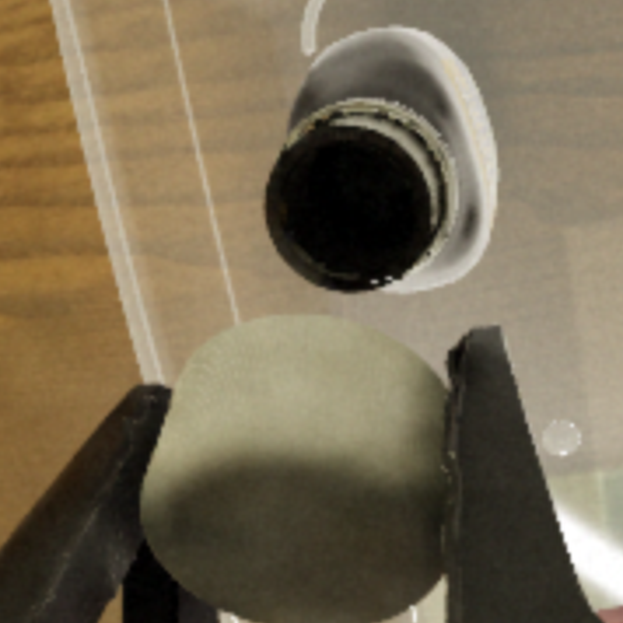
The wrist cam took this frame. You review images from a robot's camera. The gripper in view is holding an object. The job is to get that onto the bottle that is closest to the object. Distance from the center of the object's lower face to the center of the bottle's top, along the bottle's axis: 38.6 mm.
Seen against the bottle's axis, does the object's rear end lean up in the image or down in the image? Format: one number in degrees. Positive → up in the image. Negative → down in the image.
-17
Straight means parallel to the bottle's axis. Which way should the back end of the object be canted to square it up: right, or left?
It should be canted left.
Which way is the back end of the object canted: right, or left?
It's canted right.
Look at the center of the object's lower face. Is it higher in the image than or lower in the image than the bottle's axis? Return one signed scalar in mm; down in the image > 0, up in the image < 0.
+14.9
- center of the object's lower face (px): (313, 430)
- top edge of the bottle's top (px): (345, 124)
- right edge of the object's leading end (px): (459, 432)
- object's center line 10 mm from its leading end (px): (300, 502)
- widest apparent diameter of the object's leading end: 288 px
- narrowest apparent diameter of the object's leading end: 208 px
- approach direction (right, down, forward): [0.19, -0.28, 0.94]
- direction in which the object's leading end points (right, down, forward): [0.09, -0.55, 0.83]
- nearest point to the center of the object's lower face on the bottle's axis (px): (267, 288)
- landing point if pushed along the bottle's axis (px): (376, 313)
